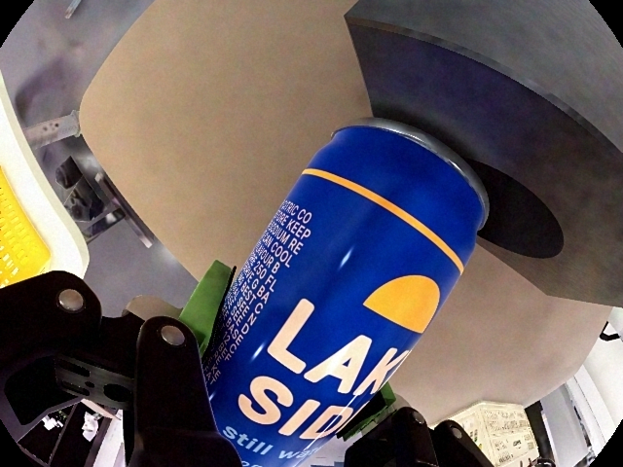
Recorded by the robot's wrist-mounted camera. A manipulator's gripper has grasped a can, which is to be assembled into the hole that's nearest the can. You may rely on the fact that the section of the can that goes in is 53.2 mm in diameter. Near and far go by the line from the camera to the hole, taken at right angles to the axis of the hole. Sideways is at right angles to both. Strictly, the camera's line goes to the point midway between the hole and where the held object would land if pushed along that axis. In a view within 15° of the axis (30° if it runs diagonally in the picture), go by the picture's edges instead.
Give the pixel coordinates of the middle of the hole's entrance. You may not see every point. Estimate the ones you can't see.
(483, 212)
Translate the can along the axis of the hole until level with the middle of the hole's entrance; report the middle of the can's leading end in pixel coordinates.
(414, 167)
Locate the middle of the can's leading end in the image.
(411, 173)
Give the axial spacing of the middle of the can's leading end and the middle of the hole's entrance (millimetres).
2
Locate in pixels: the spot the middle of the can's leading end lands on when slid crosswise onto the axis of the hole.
(480, 218)
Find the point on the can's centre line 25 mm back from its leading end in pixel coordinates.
(369, 244)
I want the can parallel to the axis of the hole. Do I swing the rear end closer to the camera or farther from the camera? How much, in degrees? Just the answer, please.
3° farther
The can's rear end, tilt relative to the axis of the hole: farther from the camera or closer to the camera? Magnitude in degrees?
3° closer
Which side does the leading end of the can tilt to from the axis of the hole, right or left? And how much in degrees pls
1° left
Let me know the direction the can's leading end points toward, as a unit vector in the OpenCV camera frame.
[0.54, -0.84, -0.02]
